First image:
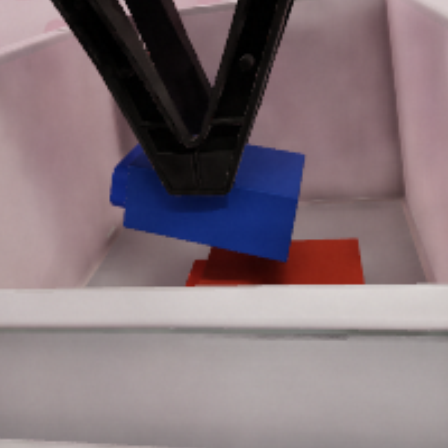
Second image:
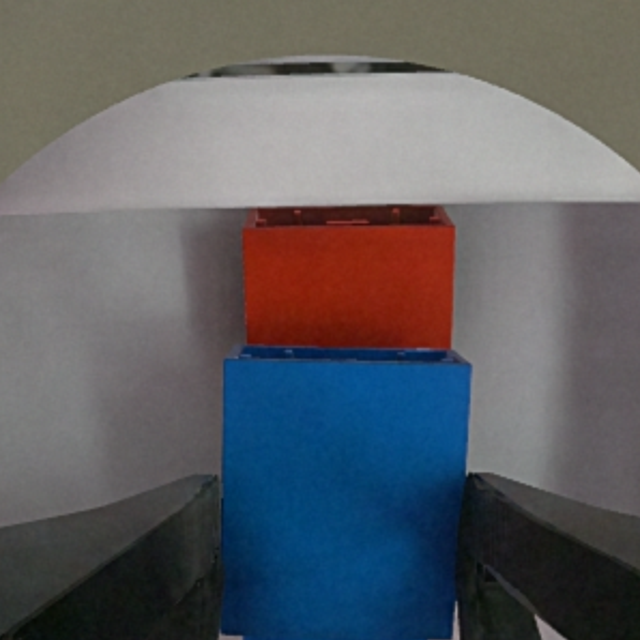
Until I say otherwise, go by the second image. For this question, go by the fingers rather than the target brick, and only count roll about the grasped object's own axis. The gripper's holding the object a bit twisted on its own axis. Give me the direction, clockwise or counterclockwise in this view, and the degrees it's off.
Clockwise, 2°

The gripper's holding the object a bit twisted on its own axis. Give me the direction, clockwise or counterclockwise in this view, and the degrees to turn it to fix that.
Counterclockwise, 2°

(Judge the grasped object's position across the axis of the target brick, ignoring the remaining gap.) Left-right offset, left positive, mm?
2.3 mm

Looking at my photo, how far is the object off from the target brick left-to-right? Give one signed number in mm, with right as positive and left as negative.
-2.3 mm

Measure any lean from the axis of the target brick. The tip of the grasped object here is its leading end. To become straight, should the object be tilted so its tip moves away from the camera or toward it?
It should be tilted so its tip moves toward the camera.

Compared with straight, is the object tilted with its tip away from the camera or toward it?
It's tilted with its tip away from the camera.

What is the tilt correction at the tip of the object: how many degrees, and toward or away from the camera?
14° toward the camera

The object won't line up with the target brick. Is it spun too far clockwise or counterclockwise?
It's spun 2° too far clockwise.

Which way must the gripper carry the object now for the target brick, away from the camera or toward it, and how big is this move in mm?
Toward the camera, 15.0 mm.
